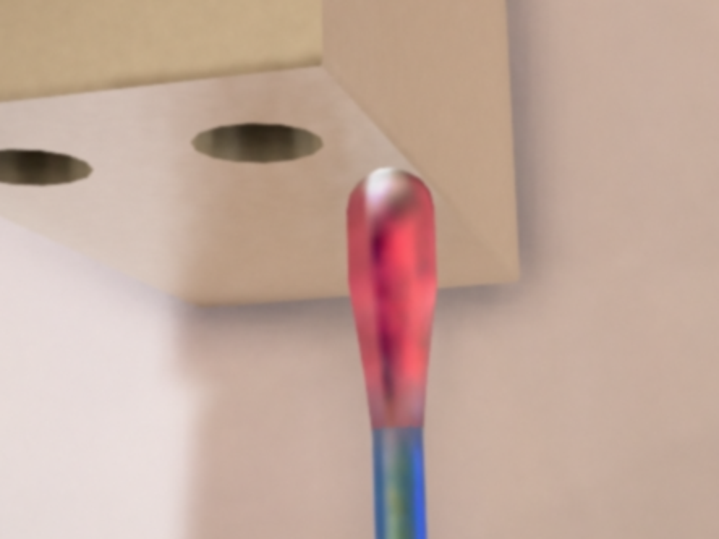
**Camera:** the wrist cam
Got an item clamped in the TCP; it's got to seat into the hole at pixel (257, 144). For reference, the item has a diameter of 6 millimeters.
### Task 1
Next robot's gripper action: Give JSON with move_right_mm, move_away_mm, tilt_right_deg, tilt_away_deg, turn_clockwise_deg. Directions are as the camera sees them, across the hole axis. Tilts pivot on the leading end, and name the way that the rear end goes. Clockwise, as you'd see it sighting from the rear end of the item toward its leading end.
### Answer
{"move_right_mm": -9.3, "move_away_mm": 9.0, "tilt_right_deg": 0, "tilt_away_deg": -1, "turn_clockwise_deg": 0}

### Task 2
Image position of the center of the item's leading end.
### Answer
(389, 169)

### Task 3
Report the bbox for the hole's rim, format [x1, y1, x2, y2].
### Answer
[191, 123, 322, 162]

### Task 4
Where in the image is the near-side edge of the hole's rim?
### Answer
(254, 123)

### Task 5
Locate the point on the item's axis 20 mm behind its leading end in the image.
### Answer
(398, 465)

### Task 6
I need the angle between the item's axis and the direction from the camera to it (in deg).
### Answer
74 degrees

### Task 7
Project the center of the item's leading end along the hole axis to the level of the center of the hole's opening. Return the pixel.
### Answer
(387, 103)
